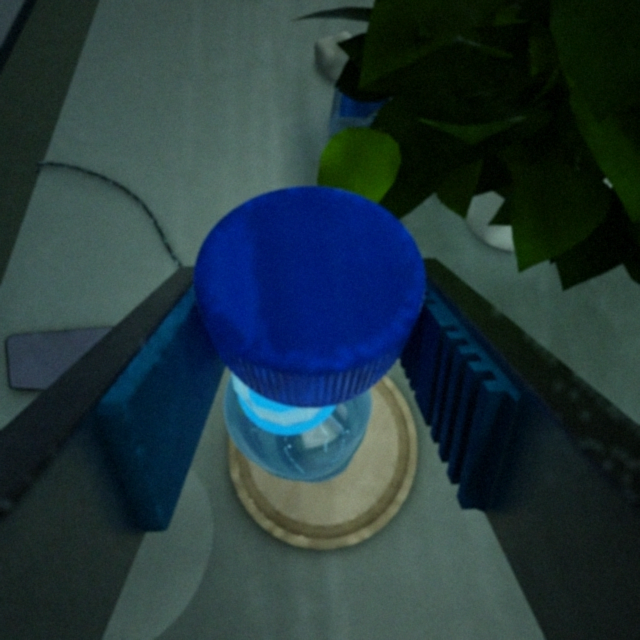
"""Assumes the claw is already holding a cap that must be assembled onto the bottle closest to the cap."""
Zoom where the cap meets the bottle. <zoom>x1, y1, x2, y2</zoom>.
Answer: <zoom>180, 180, 510, 510</zoom>
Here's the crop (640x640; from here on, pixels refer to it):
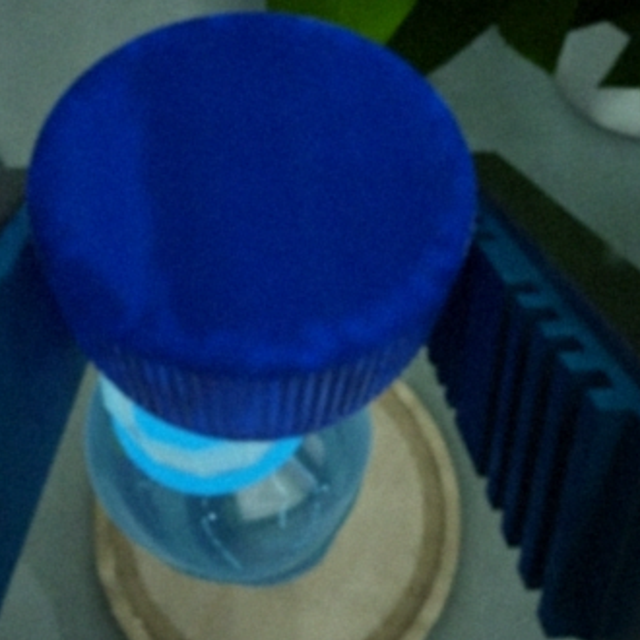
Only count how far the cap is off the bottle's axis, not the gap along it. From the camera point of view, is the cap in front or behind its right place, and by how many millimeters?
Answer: In front, 8.3 mm
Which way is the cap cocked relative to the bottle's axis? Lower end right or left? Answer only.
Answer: left
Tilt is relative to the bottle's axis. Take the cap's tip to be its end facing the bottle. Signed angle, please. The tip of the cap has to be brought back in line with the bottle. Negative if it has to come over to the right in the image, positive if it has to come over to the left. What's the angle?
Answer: -5°
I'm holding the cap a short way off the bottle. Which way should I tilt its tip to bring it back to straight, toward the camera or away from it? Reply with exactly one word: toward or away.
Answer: away
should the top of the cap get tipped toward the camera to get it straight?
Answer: yes
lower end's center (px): (252, 271)
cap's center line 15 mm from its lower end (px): (252, 192)
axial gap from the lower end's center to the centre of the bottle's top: 44.1 mm
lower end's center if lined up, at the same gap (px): (146, 237)
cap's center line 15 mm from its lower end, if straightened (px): (241, 203)
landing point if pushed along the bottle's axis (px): (270, 380)
